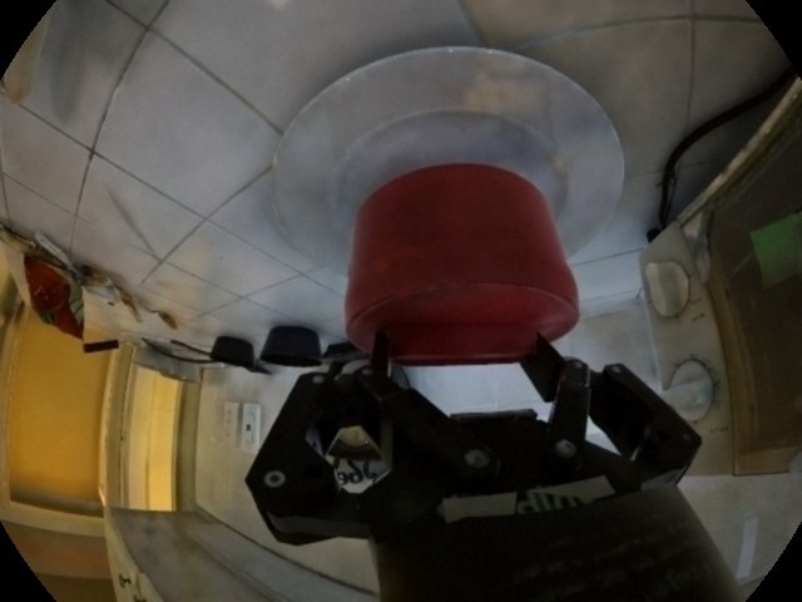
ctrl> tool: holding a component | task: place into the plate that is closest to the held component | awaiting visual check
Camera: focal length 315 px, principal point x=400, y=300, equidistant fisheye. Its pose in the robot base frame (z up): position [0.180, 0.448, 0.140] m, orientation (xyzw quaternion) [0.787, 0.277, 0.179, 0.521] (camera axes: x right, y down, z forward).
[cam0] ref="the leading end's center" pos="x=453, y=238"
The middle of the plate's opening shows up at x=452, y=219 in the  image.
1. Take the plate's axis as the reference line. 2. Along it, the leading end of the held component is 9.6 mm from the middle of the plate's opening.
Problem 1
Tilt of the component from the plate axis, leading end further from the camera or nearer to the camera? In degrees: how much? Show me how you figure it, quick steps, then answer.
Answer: Leading end at x=453, y=238
50 mm back along its center line: x=460, y=317
If it were straight, that would be at x=459, y=318
The difference has a component of 0.7 px nearer to the camera
At about 0.65 px/mm, that's 0.7 / 0.65 = 1.1 mm
Its back end leans asin(1.1 / 50) = 1° that way, so its leading end points further from the camera
Answer: 1° further
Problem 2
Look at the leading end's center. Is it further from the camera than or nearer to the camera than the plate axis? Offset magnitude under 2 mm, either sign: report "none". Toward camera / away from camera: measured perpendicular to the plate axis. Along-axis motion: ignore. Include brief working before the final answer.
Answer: Leading end at x=453, y=238, plate at x=452, y=219
Gap along the axis ≈ 9.6 mm
Pushed straight in, it lands at x=451, y=225
Its miss has a component of 5.7 px further from the camera
Scale that way ≈ 1.0 px/mm
Offset = 5.7 / 1.0 = 5.7 mm
Answer: further
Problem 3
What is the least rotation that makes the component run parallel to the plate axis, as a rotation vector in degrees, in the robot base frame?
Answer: [1, 1, 0]
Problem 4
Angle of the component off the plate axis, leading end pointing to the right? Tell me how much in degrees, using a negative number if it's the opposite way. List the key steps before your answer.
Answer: Leading end at x=453, y=238
50 mm back along its center line: x=460, y=317
If it were straight, that would be at x=459, y=318
The difference has a component of 1.0 px to the right
At about 1.91 px/mm, that's 1.0 / 1.91 = 0.5 mm
Its back end leans asin(0.5 / 50) = 1° that way, so its leading end points to the left
Answer: -1
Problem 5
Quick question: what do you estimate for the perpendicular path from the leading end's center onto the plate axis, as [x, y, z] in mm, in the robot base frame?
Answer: [-4.1, 4.0, 0.0]
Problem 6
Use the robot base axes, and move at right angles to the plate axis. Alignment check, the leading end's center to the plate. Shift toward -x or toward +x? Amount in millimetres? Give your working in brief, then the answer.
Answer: Move to the right ≈ 0.4 mm, along [0.65, 0.76, 0.00]
Move further from the camera ≈ -5.7 mm, along [0.76, -0.65, 0.00]
x: 0.4 × 0.65 + -5.7 × 0.76 = -4.1 mm
Answer: 4.1 mm -x
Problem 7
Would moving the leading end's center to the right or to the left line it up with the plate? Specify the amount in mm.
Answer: 0.4 mm right
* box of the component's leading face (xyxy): [352, 162, 551, 283]
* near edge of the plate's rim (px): x=430, y=57
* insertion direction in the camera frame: [0.01, -0.92, 0.39]
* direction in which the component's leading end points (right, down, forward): [0.00, -0.91, 0.41]
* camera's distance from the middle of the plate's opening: 18.9 cm
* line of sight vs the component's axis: 55°
